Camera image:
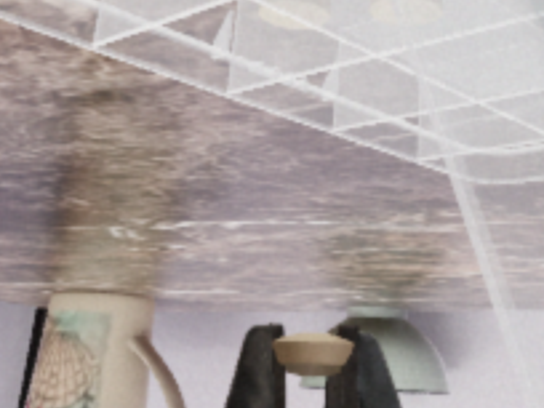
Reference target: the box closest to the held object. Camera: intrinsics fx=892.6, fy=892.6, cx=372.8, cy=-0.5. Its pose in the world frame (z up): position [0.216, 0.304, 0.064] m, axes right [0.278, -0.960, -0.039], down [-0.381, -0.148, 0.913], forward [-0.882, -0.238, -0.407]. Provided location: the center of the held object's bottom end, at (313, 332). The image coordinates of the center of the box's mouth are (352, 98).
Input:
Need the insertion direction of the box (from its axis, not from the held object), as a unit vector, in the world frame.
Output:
[0.00, 0.00, -1.00]
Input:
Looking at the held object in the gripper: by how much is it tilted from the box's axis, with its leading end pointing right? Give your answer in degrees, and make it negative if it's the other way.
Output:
-1
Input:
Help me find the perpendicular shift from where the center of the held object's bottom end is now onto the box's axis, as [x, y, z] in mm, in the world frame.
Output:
[-1.5, -4.2, 0.0]
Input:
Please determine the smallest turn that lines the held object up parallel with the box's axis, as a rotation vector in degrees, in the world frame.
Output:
[-1, 0, 0]
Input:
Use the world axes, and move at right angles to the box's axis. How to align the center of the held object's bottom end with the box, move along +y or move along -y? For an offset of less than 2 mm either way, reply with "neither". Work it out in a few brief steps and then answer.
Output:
Move right ≈ 3.8 mm, along [0.23, -0.97, 0.00]
Move farther from the camera ≈ 2.4 mm, along [-0.97, -0.23, 0.00]
y: 3.8 × -0.97 + 2.4 × -0.23 = -4.2 mm
Answer: -y
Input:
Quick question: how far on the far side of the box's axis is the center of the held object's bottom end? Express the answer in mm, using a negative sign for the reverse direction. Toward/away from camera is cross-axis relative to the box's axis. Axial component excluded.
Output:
-2.4
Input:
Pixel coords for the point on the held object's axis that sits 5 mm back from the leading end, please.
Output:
(311, 370)
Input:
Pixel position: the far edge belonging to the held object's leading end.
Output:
(313, 334)
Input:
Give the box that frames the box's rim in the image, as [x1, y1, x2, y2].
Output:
[230, 57, 474, 130]
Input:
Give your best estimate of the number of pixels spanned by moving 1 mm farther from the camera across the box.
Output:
1.9
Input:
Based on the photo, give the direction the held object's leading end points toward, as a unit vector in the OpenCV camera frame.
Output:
[0.02, -0.92, 0.40]
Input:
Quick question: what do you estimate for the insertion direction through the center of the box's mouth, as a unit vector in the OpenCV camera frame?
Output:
[0.04, -0.91, 0.41]
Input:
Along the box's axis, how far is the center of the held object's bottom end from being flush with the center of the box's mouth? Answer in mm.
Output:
35.1 mm
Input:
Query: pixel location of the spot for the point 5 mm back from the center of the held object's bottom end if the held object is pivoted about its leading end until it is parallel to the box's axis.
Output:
(310, 370)
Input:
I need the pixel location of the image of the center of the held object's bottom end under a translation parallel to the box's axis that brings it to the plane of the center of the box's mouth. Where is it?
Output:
(328, 92)
